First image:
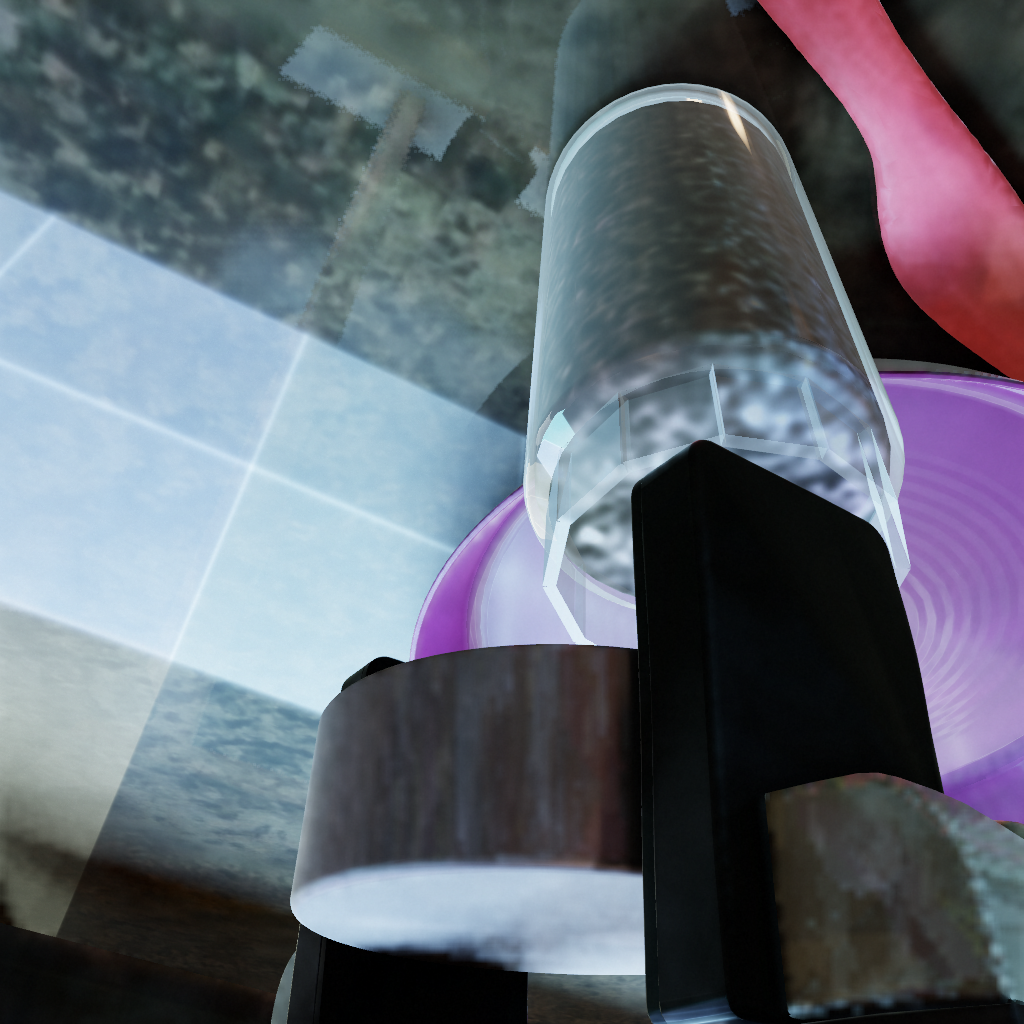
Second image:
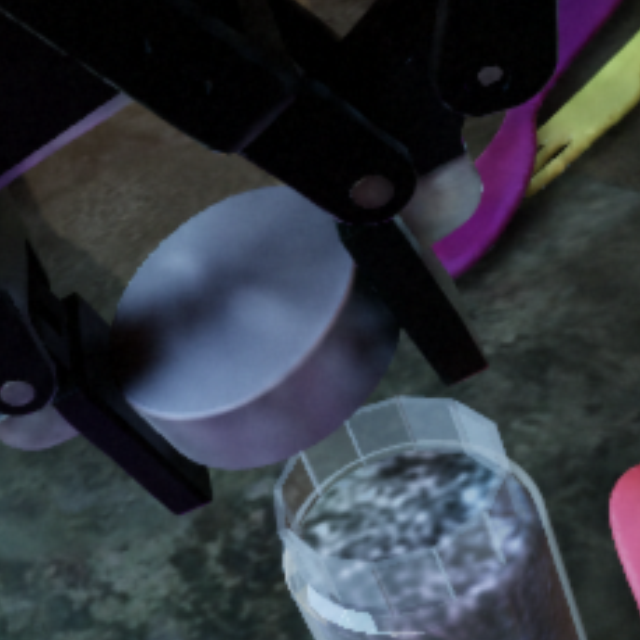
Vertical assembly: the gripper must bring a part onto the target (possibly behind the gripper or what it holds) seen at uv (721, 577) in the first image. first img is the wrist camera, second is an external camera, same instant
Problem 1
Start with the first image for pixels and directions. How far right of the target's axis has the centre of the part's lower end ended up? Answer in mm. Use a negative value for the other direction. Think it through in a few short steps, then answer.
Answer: Leading end at [565, 749], target at [721, 577]
Gap along the axis ≈ 21.3 mm
Pushed straight on, it lands at [569, 574]
Its miss has a component of 151.3 px left
Scale that way ≈ 9.75 px/mm
Offset = 151.3 / 9.75 = 15.5 mm
Final answer: -15.5

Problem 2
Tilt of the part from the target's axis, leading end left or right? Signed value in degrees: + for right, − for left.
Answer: 1

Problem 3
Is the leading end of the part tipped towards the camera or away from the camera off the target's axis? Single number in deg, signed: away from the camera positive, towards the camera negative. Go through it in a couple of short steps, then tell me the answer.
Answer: If it were straight, the part would be seen about 56° from end-on
It's seen about 70° from end-on
Its back end leans 70 - 56 = 14° away from the camera, so its leading end points towards the camera
Final answer: -14
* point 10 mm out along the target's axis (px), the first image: [732, 653]
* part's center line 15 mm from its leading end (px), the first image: [563, 935]
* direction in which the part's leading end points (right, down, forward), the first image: [0.04, -0.83, 0.55]
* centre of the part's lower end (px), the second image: [273, 351]
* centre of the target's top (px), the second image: [385, 477]
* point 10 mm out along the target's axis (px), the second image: [367, 433]
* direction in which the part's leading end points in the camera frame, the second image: [0.60, 0.51, 0.62]
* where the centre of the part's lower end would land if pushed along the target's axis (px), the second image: [315, 445]
